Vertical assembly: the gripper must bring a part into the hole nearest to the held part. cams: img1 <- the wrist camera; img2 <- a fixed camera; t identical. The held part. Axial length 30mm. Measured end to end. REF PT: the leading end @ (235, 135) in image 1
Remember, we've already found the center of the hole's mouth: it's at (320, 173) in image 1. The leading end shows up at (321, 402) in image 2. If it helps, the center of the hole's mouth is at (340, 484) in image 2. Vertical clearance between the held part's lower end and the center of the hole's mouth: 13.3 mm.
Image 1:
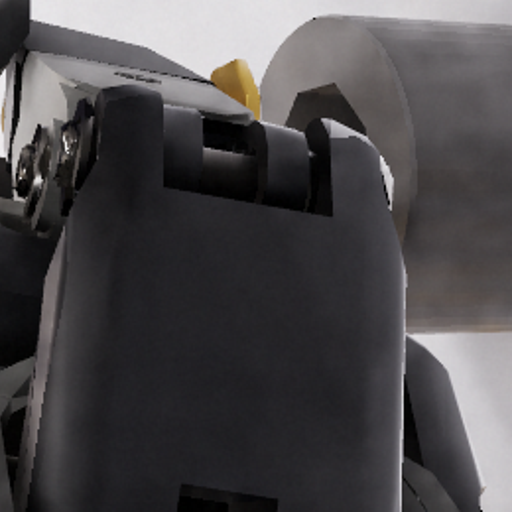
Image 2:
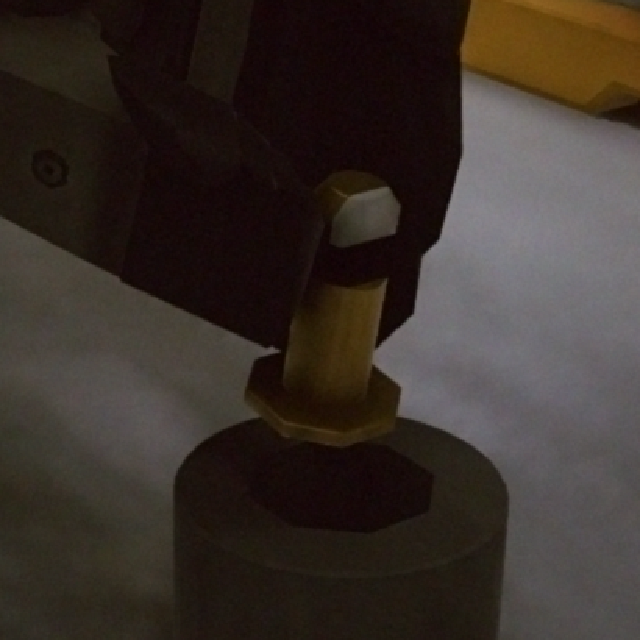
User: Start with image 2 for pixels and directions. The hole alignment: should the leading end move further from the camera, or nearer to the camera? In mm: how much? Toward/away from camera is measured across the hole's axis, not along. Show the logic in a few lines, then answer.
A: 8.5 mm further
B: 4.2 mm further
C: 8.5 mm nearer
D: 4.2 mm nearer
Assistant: Image 2: leading end at (321, 402), hole at (340, 484)
Image 1: leading end at (235, 135), hole at (320, 173)
Let g be the gap along the axis, d the offset away from image 2's camera, and s the offset to the right in image 2
s ≈ -2.7 mm
In image 2 it looks 9.5 mm out along the axis: 0.87 g + 0.49 d = 9.5
In image 1 it looks -4.6 mm across the axis (down is positive): 0.98 d + 0.19 s = -4.6
Solving: g = 13.3 mm, d = -4.2 mm
=> B
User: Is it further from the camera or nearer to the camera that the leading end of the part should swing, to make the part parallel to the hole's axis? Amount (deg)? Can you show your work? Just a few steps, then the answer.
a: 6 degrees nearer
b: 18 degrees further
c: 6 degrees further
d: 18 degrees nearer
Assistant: If it were straight, the part would be seen about 63° from end-on
It's seen about 57° from end-on
Its back end leans 63 - 57 = 6° nearer to the camera, so its leading end points further from the camera
=> a
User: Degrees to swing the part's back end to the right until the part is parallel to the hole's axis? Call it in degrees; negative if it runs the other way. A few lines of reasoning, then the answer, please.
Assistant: Leading end at (321, 402)
20 mm back along its center line: (346, 257)
If it were straight, that would be at (327, 247)
The difference has a component of 19.4 px to the right
At about 8.77 px/mm, that's 19.4 / 8.77 = 2.2 mm
Its back end leans asin(2.2 / 20) = 6° that way, so its leading end points to the left
=> -6
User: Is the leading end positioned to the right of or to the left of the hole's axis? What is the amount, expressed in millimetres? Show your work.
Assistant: Leading end at (321, 402), hole at (340, 484)
Gap along the axis ≈ 13.3 mm
Pushed straight in, it lands at (318, 499)
Its miss has a component of 22.1 px to the left
Scale that way ≈ 8.16 px/mm
Offset = 22.1 / 8.16 = 2.7 mm
=> 2.7 mm left
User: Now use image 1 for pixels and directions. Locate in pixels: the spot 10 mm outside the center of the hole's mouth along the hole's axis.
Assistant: (251, 172)
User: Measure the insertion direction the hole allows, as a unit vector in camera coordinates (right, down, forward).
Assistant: [0.94, 0.05, 0.34]
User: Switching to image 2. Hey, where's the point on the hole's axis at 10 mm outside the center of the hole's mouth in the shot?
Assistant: (343, 412)
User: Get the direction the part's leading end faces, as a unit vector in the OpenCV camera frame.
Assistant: [-0.11, 0.85, 0.52]
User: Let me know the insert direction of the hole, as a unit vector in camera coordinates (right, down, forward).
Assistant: [0.00, 0.91, 0.42]
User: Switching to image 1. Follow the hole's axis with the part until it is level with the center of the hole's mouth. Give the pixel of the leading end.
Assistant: (327, 137)
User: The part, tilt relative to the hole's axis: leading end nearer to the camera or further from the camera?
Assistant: nearer
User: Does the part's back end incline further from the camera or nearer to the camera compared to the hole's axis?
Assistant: further
